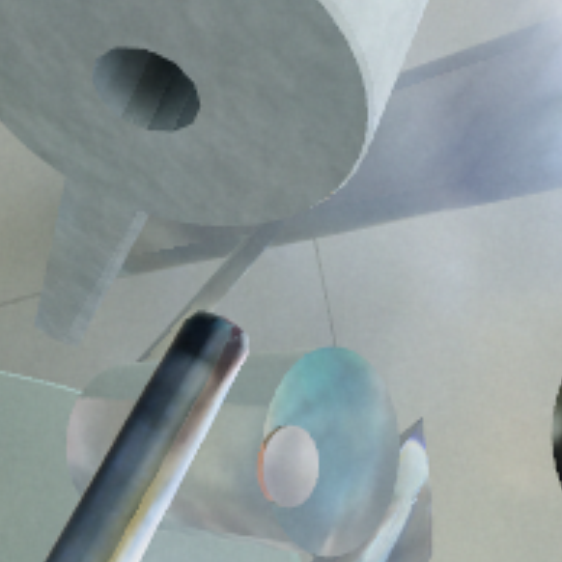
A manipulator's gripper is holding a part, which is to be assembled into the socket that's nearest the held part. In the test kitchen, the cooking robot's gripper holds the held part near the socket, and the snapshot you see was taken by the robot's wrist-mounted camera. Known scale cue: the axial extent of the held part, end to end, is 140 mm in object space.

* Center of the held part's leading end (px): [224, 319]
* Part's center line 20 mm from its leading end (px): [126, 497]
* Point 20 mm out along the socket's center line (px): [65, 255]
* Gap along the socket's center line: 18 mm
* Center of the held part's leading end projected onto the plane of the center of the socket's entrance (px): [287, 172]

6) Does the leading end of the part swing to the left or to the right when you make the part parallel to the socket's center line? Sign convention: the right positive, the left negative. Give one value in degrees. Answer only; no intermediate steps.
-4.1

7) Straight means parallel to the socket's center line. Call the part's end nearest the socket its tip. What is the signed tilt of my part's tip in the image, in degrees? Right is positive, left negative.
4.1°

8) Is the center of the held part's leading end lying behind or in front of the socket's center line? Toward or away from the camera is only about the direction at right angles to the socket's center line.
Behind

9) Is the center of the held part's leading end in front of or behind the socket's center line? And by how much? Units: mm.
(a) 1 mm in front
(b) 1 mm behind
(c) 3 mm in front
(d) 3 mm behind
d

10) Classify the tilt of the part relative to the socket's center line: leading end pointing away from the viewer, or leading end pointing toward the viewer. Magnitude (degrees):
Toward, 16.2°

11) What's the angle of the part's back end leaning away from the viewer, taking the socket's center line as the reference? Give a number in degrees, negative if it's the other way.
16.2

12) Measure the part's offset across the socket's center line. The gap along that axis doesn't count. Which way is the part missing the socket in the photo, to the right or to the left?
It's missing it to the right.

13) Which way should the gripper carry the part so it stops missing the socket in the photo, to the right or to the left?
It should carry it to the left.
